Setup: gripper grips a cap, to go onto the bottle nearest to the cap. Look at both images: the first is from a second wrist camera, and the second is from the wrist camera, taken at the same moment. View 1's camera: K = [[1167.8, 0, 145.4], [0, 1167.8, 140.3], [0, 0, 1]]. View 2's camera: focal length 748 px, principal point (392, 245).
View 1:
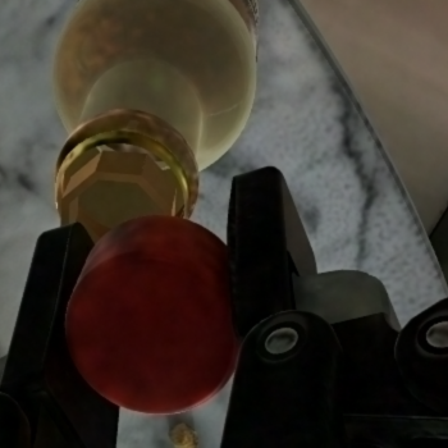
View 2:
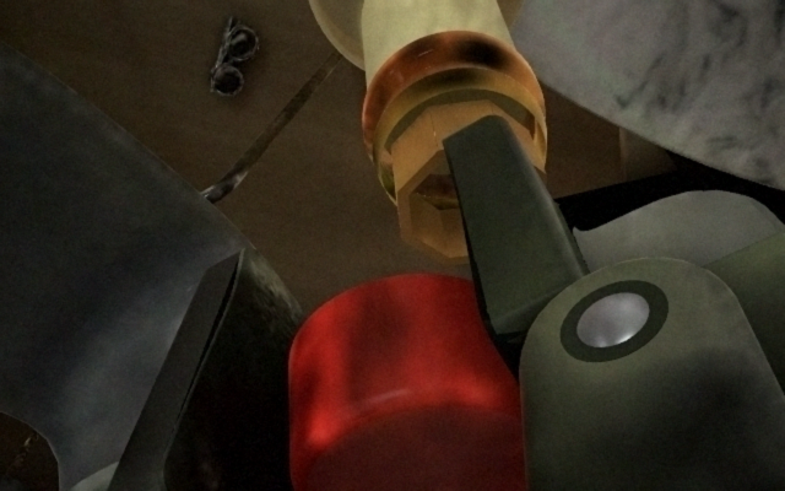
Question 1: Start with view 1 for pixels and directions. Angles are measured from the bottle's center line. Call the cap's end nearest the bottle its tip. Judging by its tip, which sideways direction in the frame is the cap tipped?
Right
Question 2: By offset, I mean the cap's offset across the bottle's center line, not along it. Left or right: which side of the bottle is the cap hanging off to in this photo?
right
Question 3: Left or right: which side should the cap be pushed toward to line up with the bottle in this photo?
left
